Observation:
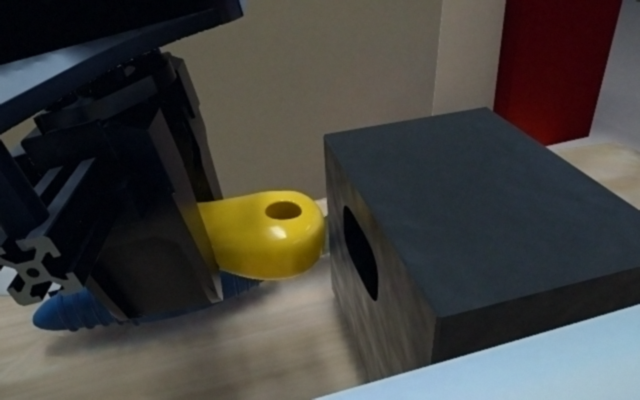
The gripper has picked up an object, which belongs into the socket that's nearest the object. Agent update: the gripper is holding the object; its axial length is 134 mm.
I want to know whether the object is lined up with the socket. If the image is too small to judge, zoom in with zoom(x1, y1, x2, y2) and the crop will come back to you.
zoom(170, 60, 440, 330)
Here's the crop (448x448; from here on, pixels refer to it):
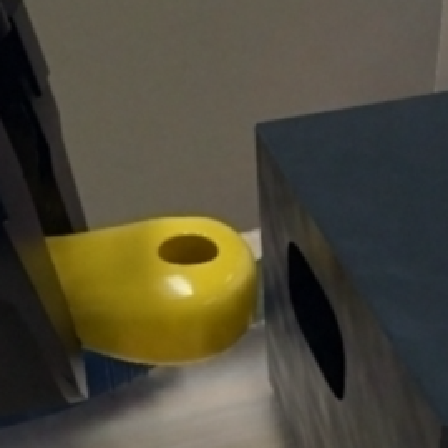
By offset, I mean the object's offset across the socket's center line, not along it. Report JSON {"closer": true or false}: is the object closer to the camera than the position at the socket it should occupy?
{"closer": false}
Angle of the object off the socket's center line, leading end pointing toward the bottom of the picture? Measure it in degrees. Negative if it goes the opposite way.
+9
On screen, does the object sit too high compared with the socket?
Yes
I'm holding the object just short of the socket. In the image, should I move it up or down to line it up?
down
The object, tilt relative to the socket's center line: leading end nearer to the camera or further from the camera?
nearer
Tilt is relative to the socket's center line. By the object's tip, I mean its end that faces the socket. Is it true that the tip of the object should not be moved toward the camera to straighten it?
Yes
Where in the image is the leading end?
(257,282)
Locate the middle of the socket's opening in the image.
(313,317)
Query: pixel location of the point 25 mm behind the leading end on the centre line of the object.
(106,290)
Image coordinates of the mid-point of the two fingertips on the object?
(28,341)
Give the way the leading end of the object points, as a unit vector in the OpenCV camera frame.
[1.00, -0.05, 0.09]
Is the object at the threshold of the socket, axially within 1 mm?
no
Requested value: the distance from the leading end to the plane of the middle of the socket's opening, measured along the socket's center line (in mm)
7 mm
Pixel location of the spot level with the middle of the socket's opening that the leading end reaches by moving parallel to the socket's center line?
(299,273)
